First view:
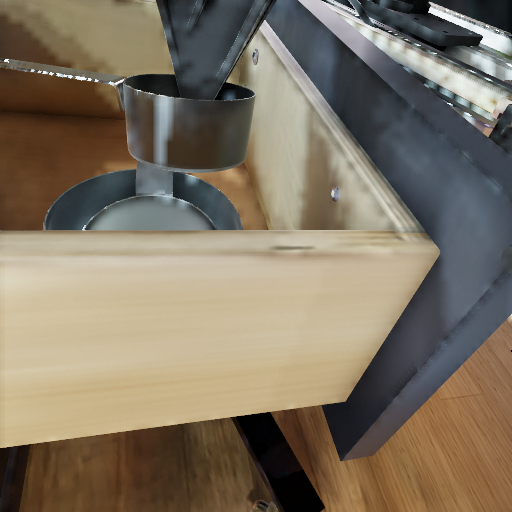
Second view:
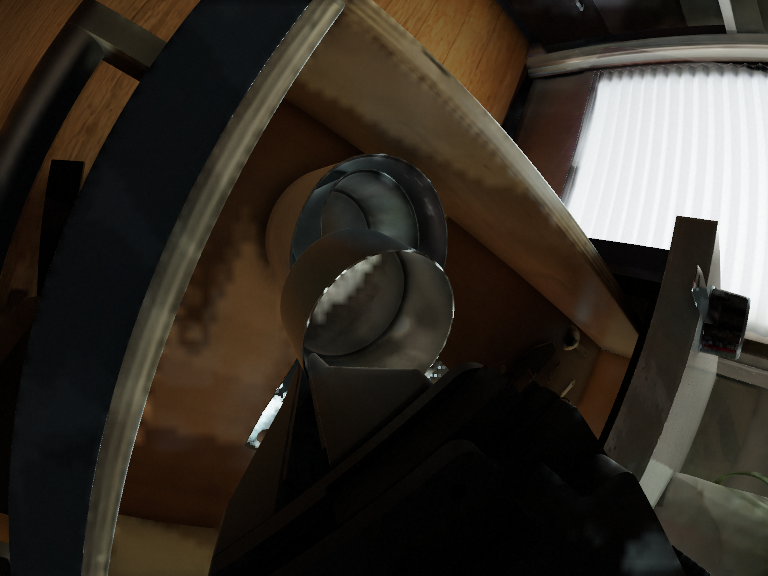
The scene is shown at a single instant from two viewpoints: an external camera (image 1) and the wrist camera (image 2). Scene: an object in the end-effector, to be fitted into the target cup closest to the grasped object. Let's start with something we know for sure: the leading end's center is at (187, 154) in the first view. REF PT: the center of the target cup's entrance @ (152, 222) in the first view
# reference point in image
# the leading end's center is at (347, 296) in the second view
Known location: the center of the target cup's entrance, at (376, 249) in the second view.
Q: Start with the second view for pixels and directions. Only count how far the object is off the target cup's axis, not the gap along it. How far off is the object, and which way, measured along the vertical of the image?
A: 21.6 mm toward the bottom

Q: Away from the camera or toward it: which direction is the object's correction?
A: Away from the camera.

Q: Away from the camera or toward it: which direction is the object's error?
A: Toward the camera.

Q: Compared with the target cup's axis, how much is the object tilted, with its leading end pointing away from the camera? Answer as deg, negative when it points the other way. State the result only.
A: 2

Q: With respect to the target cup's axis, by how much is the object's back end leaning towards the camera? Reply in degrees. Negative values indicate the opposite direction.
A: 2

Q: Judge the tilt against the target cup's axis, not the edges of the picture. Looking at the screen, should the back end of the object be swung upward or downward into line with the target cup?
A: upward

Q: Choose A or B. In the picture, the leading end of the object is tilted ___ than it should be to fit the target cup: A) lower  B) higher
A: B
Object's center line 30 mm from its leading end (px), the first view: (190, 85)
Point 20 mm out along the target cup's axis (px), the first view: (152, 184)
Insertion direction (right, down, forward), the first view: [-0.18, 0.72, 0.67]
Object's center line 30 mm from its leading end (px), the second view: (387, 334)
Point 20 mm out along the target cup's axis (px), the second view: (404, 254)
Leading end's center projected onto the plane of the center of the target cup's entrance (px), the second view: (323, 286)
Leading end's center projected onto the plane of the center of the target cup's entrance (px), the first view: (184, 190)

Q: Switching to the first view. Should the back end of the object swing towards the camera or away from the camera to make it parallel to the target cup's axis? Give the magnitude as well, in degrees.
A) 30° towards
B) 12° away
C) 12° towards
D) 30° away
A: C
